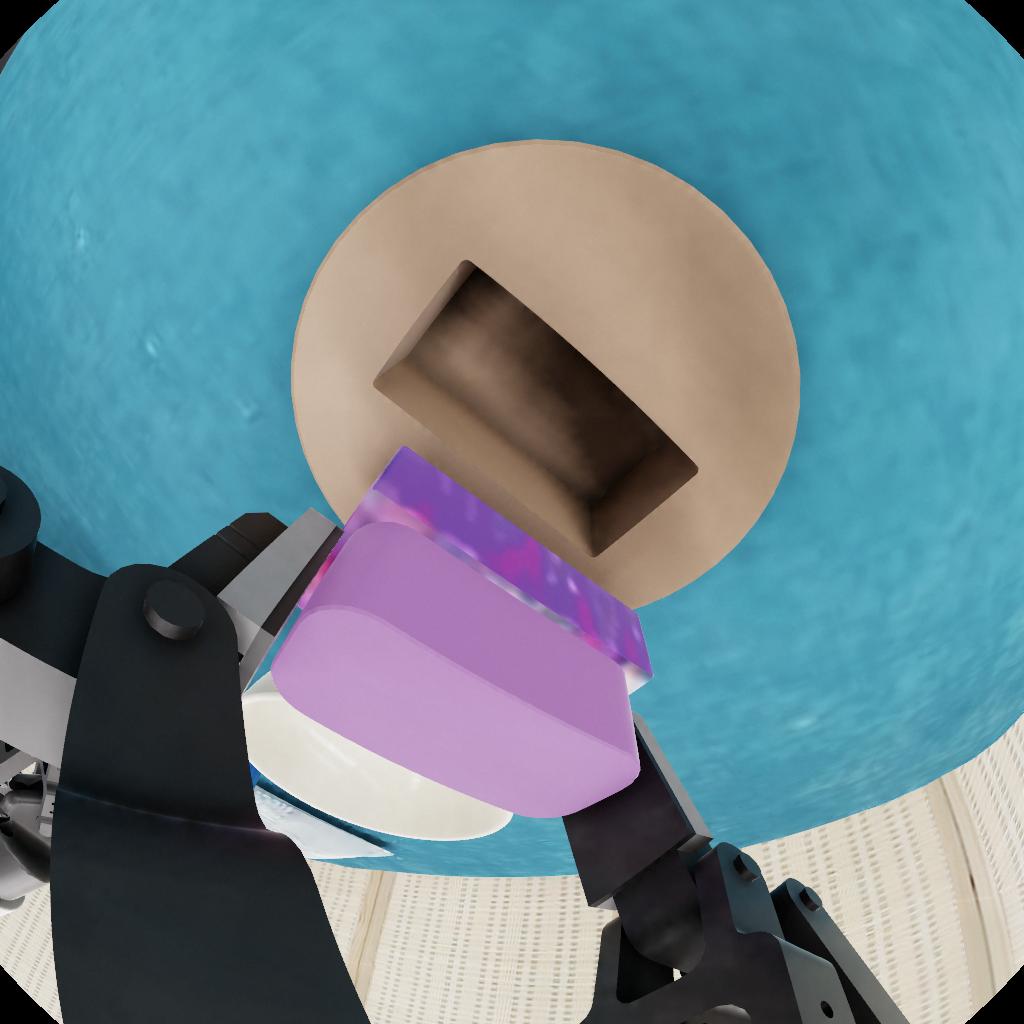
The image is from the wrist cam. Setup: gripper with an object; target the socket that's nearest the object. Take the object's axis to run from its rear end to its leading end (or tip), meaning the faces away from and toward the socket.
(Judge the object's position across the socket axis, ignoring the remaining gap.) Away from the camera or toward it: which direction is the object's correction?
Toward the camera.
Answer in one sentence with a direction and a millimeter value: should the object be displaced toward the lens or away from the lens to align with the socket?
It should be displaced 32 mm toward the lens.
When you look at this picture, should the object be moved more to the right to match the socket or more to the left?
right
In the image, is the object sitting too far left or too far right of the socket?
Left
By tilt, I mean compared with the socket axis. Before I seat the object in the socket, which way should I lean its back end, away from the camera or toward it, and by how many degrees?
Away from the camera, by 5 degrees.
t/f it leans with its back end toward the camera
true
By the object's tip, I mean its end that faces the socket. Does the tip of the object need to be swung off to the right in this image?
Yes.
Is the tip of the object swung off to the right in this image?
No.
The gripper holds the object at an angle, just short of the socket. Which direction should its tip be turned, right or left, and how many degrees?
Right, 3 degrees
